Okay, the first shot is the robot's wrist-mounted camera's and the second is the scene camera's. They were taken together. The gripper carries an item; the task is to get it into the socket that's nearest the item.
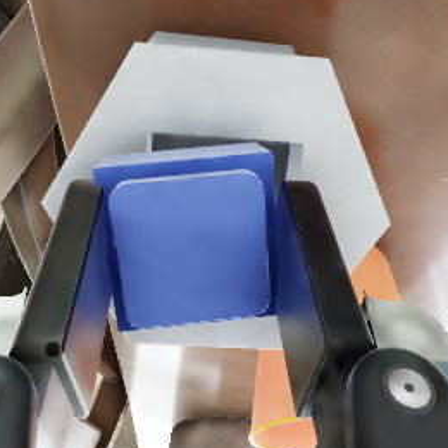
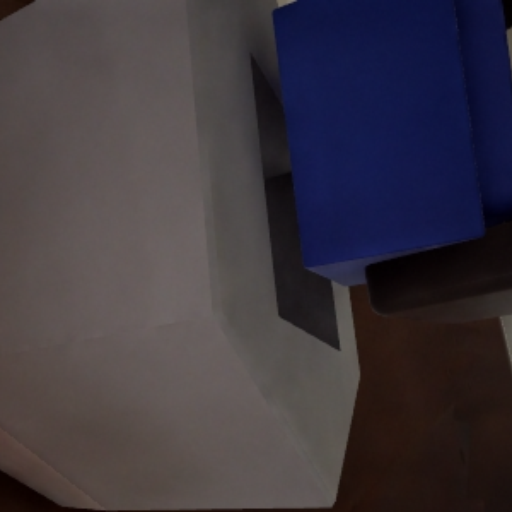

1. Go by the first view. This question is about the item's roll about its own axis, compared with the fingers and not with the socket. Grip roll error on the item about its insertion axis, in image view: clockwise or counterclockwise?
counterclockwise
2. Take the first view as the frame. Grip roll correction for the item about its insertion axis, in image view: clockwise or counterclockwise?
clockwise
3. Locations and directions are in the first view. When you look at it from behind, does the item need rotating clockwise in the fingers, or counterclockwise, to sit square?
clockwise
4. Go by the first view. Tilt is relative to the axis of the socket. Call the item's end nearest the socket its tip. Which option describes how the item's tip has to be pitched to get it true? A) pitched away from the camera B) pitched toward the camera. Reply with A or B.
B
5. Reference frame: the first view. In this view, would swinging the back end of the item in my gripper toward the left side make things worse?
No
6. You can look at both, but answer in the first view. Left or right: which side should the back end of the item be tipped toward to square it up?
Left
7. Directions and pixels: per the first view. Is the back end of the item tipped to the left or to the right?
right
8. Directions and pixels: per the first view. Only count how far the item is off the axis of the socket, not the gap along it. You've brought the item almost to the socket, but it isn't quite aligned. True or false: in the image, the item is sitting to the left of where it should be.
True
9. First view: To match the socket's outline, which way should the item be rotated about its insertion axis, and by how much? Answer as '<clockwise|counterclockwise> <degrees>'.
clockwise 9
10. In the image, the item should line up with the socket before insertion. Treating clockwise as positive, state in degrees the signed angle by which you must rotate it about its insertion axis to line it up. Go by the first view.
+9°
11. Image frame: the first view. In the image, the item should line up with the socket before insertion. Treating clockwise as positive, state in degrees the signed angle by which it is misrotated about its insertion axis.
-9°
